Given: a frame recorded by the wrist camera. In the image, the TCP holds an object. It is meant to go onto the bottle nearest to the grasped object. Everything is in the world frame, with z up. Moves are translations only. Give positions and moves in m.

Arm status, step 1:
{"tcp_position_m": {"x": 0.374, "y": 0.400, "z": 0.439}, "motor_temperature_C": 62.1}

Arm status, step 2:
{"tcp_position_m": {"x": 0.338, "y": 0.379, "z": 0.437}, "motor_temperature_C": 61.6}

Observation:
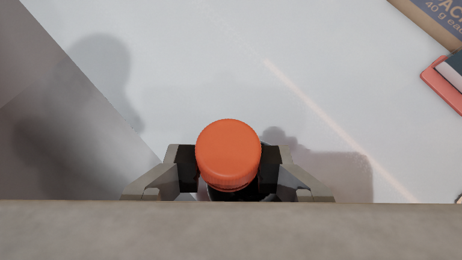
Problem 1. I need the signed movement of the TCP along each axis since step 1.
{"x": -0.036, "y": -0.021, "z": -0.002}
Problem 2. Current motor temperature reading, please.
61.6 C
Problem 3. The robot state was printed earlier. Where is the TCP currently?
{"x": 0.338, "y": 0.379, "z": 0.437}
